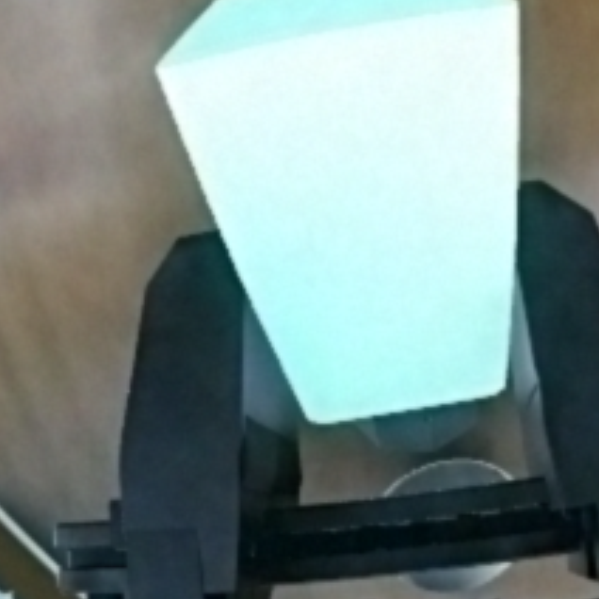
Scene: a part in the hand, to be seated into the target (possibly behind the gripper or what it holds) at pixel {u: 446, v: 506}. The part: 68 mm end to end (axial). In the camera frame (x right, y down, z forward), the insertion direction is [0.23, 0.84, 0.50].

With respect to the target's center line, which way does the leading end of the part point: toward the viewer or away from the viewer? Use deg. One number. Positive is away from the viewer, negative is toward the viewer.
12
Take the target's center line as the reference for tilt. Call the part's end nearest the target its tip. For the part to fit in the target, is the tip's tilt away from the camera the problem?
Yes
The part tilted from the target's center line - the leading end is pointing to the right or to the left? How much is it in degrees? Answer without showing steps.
Left, 4°
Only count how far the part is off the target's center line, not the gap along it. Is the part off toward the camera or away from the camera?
away from the camera
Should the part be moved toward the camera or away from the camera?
toward the camera
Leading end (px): (416, 404)
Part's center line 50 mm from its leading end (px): (368, 126)
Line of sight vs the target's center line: 47°
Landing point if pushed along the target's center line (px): (440, 493)
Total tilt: 12°
